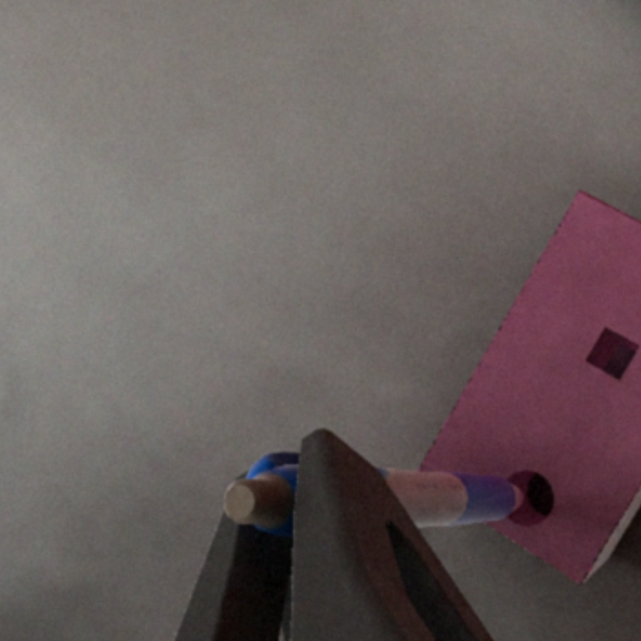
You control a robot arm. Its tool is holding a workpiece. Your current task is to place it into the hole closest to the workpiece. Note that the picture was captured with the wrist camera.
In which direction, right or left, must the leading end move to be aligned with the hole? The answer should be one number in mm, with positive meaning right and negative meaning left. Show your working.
Leading end at (515, 497), hole at (526, 498)
Gap along the axis ≈ 3.1 mm
Pushed straight in, it lands at (517, 497)
Its miss has a component of 8.5 px left
Scale that way ≈ 3.94 px/mm
Offset = 8.5 / 3.94 = 2.2 mm
Final answer: +2.2
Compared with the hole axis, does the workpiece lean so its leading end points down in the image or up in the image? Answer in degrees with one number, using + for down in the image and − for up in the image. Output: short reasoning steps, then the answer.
Leading end at (515, 497)
50 mm back along its center line: (457, 497)
If it were straight, that would be at (465, 509)
The difference has a component of 11.1 px up in the image
At about 5.06 px/mm, that's 11.1 / 5.06 = 2.2 mm
Its tail end leans asin(2.2 / 50) = 3° that way, so its leading end points down in the image
Final answer: +3
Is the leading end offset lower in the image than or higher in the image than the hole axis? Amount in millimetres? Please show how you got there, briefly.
Leading end at (515, 497), hole at (526, 498)
Gap along the axis ≈ 3.1 mm
Pushed straight in, it lands at (517, 497)
Its miss has a component of 1.2 px up in the image
Scale that way ≈ 4.02 px/mm
Offset = 1.2 / 4.02 = 0.3 mm
Final answer: 0.3 mm higher
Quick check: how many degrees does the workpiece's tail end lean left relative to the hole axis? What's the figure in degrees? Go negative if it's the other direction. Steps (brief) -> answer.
Leading end at (515, 497)
50 mm back along its center line: (457, 497)
If it were straight, that would be at (465, 509)
The difference has a component of 7.9 px left
At about 4.88 px/mm, that's 7.9 / 4.88 = 1.6 mm
Its tail end leans asin(1.6 / 50) = 2° that way, so its leading end points right
Final answer: +2
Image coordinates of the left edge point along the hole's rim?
(498, 497)
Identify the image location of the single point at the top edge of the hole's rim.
(526, 470)
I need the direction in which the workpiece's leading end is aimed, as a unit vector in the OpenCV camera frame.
[0.30, 0.09, 0.95]
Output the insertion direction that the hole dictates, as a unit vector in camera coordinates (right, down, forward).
[0.27, 0.05, 0.96]
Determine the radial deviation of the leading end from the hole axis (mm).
2.2
